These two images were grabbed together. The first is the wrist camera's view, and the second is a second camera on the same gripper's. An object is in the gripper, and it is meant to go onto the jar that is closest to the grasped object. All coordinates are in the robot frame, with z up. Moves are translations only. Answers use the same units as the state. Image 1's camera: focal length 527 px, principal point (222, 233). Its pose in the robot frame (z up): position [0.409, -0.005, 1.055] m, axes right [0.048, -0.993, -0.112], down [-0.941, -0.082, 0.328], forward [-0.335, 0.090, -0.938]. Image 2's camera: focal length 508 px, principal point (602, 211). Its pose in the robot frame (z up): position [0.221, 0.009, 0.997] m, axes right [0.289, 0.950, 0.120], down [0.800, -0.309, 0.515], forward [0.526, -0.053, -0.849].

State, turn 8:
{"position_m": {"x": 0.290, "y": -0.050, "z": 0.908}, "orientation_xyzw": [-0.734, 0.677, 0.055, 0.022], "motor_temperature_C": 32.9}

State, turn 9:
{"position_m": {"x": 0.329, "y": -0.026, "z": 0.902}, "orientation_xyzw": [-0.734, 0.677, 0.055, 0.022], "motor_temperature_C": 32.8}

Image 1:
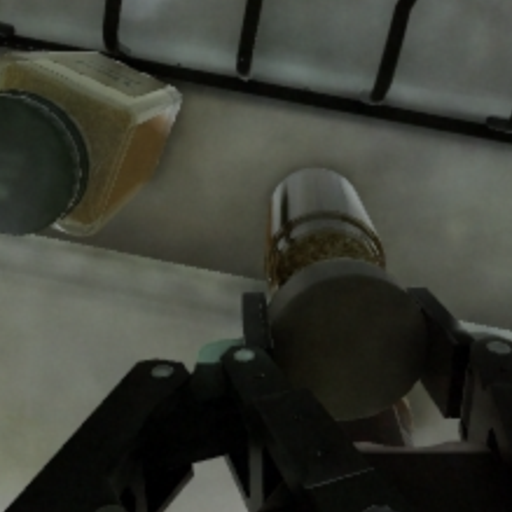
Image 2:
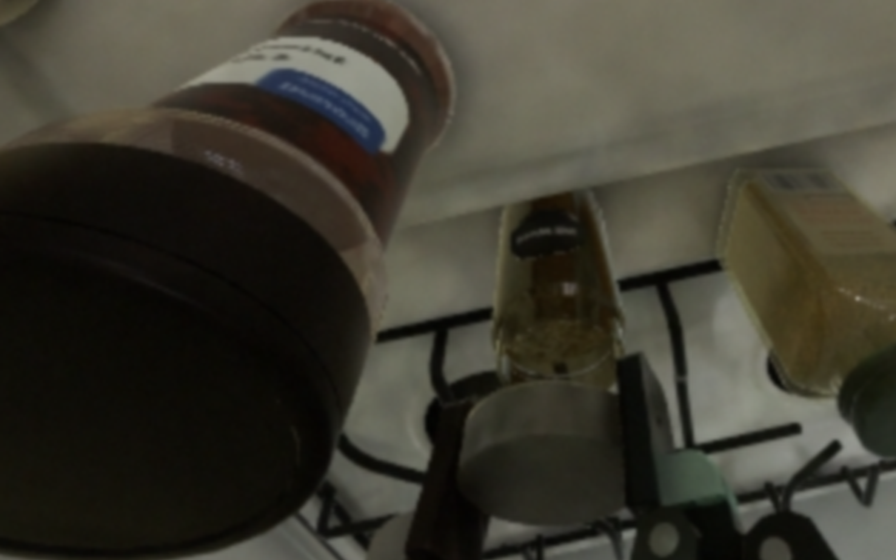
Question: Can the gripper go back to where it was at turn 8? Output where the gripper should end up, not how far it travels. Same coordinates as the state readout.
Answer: {"x": 0.290, "y": -0.050, "z": 0.908}
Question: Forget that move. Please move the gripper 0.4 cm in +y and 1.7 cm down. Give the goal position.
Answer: {"x": 0.329, "y": -0.022, "z": 0.885}
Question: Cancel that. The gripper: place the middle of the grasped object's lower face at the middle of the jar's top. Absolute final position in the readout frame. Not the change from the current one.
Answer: {"x": 0.333, "y": -0.024, "z": 0.877}
